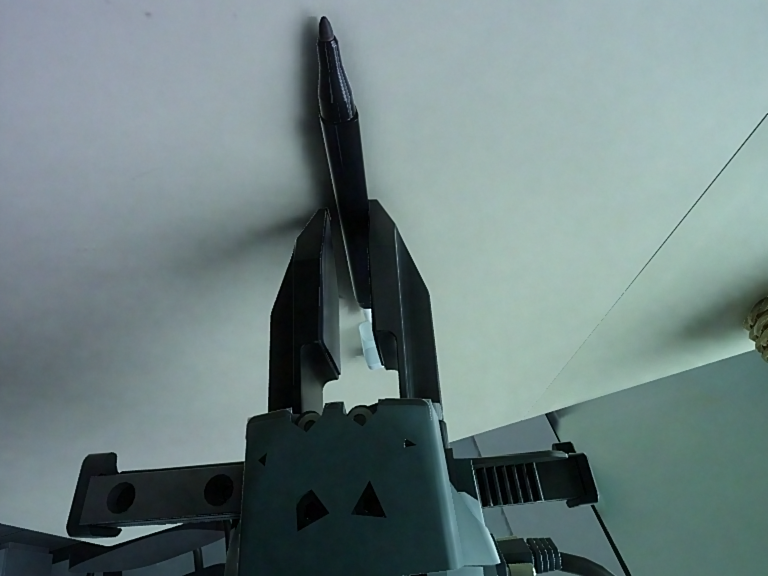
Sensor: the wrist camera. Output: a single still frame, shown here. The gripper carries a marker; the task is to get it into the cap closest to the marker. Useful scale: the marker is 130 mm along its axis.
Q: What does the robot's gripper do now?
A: It's lined up and straight, so slide it straight in.
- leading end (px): x=370, y=321
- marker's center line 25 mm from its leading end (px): x=366, y=290
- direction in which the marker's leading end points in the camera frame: [0.05, 0.56, 0.83]
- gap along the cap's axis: 7 mm
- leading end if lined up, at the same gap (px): x=370, y=322
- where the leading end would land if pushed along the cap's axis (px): x=371, y=329
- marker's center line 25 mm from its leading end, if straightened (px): x=367, y=291
